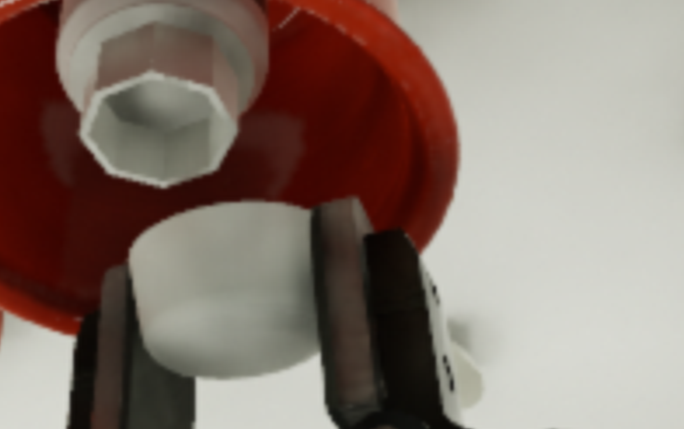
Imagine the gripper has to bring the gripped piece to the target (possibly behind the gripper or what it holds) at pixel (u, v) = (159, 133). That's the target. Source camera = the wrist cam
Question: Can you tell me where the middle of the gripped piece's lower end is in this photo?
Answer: (230, 252)
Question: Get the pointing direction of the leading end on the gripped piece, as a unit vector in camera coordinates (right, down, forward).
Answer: [-0.06, -0.91, 0.40]
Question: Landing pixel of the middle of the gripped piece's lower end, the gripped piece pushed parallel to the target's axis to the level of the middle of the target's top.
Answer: (230, 156)
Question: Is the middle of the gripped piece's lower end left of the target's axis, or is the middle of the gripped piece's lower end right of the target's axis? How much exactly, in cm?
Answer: Right, 1.20 cm
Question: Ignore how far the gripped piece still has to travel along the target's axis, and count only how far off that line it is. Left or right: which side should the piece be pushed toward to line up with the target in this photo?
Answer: left
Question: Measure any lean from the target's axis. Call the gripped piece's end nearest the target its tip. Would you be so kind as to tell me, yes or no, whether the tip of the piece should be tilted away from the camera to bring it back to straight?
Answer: Yes
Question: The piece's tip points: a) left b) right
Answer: a
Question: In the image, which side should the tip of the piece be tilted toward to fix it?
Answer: Right
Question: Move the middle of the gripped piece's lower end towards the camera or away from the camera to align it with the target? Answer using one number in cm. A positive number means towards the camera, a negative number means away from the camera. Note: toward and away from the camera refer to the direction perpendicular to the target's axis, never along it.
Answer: 0.53
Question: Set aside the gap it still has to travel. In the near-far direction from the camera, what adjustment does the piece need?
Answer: Move it nearer the camera.
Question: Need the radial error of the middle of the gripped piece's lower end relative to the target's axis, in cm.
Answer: 1.31 cm
